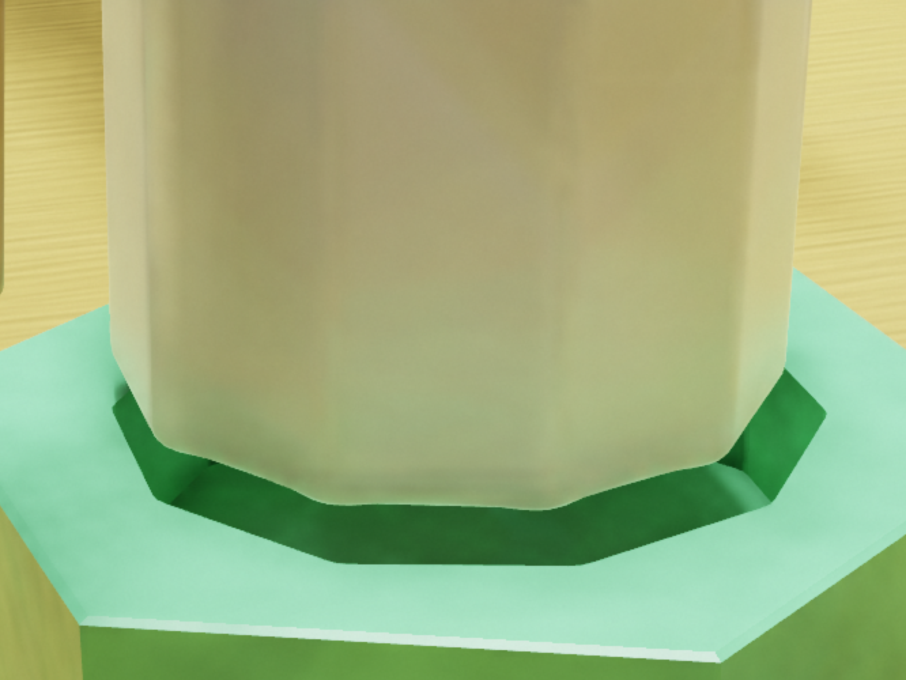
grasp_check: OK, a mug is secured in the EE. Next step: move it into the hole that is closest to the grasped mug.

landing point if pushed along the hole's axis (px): (448, 391)
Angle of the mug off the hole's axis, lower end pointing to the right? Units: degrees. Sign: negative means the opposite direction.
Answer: -1
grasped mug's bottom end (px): (448, 379)
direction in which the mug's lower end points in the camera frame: [-0.03, 0.90, 0.44]
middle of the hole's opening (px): (469, 410)
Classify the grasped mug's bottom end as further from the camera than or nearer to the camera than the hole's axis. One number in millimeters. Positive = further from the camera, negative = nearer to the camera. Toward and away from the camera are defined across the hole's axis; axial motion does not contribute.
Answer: 5.8
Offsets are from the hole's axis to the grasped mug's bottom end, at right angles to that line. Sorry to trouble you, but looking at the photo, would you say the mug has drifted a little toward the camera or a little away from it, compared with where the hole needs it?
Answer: away
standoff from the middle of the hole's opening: 1.6 mm
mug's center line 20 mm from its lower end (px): (450, 229)
